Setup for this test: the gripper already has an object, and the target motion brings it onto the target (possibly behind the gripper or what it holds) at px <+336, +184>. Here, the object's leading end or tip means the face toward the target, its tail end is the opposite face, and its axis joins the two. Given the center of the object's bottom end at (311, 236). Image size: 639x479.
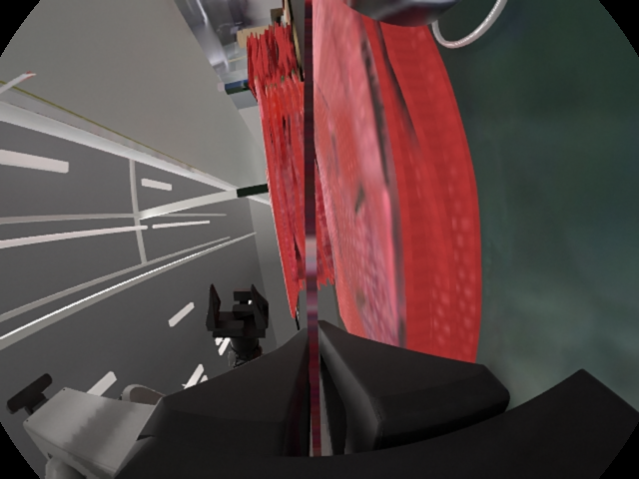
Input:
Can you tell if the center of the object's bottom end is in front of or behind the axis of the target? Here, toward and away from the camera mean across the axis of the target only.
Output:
in front
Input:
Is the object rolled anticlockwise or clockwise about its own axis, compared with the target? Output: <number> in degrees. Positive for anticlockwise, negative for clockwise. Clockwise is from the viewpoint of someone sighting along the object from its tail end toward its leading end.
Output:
7
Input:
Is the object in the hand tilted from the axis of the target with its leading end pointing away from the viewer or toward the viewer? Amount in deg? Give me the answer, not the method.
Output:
toward, 1°
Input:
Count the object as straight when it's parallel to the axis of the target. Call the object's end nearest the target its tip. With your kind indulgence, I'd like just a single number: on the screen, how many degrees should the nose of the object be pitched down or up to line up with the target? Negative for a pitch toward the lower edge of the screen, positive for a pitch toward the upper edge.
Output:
+8°
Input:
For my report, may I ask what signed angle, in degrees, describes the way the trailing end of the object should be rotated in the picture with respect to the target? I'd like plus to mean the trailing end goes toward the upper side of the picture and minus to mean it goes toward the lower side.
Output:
-8°
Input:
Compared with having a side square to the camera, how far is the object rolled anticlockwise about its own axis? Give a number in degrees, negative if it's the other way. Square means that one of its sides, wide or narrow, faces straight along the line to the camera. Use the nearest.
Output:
2
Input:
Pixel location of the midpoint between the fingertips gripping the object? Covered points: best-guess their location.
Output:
(313, 337)
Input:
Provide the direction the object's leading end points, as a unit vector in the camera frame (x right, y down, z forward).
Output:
[1.00, -0.02, 0.05]
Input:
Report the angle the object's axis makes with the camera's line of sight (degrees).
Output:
89°
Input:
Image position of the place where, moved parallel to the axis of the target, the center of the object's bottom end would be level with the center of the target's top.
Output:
(346, 231)
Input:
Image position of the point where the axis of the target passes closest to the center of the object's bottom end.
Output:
(303, 189)
